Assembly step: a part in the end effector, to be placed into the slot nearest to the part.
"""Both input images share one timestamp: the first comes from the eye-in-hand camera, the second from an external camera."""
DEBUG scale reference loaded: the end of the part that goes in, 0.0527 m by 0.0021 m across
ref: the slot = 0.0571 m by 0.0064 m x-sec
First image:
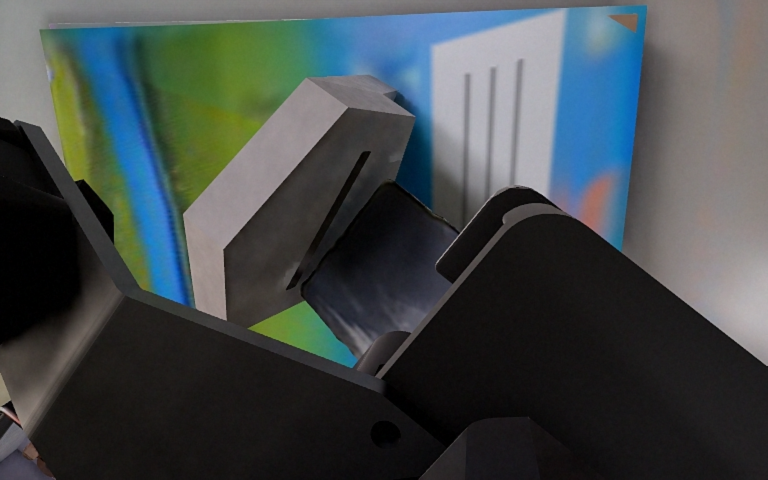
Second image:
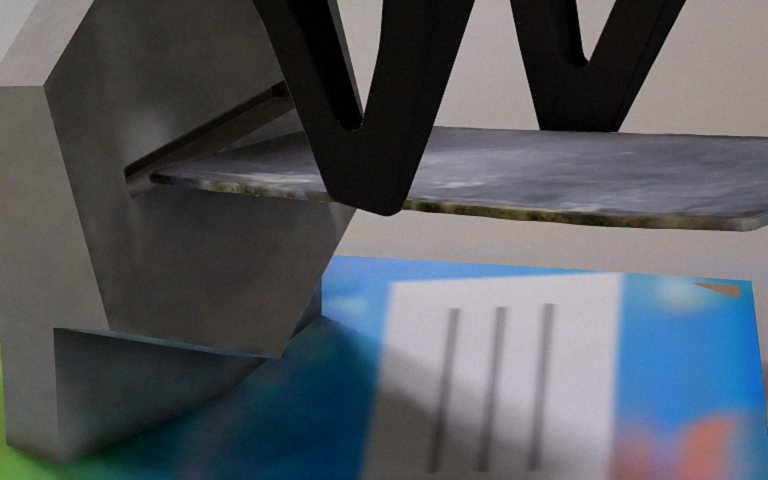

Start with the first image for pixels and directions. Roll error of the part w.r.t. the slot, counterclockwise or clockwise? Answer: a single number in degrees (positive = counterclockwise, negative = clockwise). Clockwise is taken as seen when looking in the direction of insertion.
-9
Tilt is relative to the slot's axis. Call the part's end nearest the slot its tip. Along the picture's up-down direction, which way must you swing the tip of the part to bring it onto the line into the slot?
Downward
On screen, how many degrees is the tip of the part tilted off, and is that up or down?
3°, up
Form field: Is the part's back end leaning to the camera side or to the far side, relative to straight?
The back end leans 3° to the far side.
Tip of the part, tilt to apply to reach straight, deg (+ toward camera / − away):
-3°
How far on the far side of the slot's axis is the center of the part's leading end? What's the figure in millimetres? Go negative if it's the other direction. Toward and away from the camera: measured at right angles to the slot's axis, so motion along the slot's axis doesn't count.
4
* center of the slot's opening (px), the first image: (326, 224)
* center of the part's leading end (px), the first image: (339, 234)
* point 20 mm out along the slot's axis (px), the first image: (371, 260)
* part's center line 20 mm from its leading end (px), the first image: (382, 274)
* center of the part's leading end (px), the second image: (239, 151)
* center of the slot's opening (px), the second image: (223, 130)
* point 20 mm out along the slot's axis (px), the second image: (301, 129)
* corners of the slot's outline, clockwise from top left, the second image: (122, 167), (309, 65), (317, 96), (131, 200)
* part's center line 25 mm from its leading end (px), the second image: (333, 156)
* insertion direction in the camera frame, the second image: [-0.77, -0.02, 0.63]
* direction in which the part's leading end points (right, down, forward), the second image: [-0.73, -0.06, 0.68]
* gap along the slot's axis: 4 mm
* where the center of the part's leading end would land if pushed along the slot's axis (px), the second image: (222, 151)
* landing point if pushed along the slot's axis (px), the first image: (329, 227)
